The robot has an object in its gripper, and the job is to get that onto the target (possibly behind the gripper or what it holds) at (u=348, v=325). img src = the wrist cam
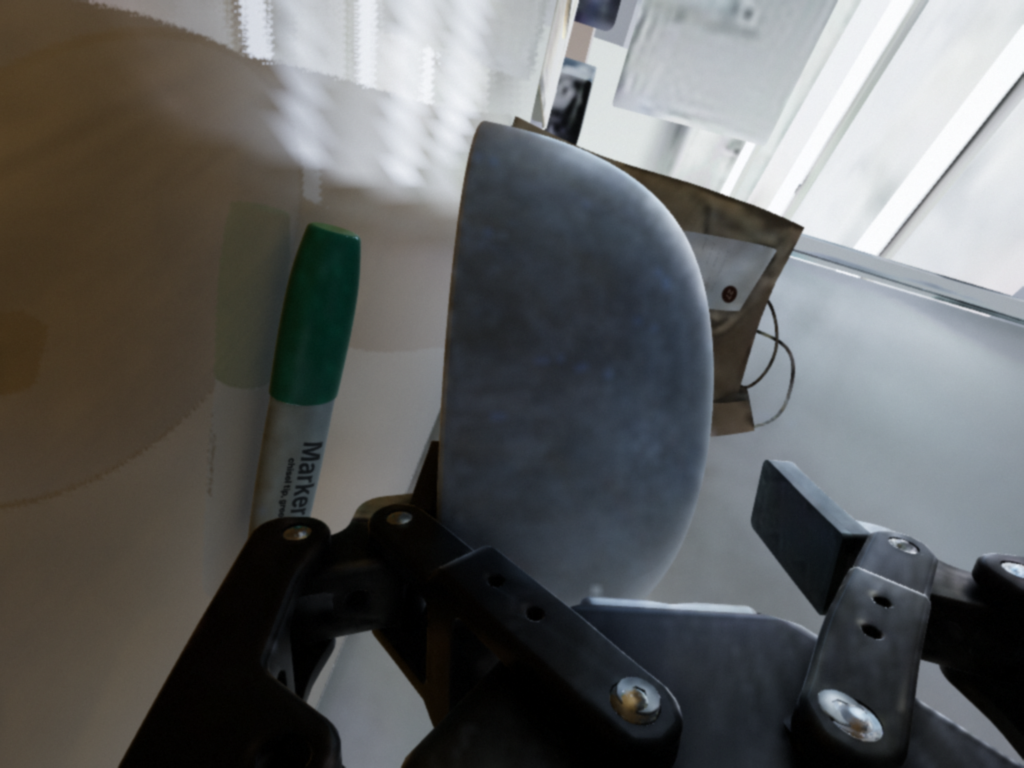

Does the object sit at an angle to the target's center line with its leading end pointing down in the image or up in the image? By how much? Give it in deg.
12.9 degrees down
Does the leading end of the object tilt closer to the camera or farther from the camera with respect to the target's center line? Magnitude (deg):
0.1 degrees closer
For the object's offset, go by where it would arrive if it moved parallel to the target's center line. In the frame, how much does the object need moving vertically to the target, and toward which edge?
9.3 mm, toward the top edge
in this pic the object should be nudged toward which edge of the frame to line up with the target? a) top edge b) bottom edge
a
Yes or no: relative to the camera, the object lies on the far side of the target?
Yes
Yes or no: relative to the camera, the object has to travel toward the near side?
Yes
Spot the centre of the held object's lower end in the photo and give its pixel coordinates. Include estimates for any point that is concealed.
(471, 391)
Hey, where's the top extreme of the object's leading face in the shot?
(488, 149)
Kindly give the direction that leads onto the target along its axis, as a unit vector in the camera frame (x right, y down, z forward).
[-0.96, -0.29, 0.00]
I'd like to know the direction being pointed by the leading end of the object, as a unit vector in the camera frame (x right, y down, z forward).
[-1.00, -0.07, 0.00]
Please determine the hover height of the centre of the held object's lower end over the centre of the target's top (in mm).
40.2
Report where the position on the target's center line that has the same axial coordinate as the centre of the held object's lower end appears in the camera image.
(473, 362)
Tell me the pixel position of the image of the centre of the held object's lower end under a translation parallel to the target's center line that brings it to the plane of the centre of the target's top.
(364, 359)
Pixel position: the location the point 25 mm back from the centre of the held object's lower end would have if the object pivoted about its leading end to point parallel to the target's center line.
(538, 411)
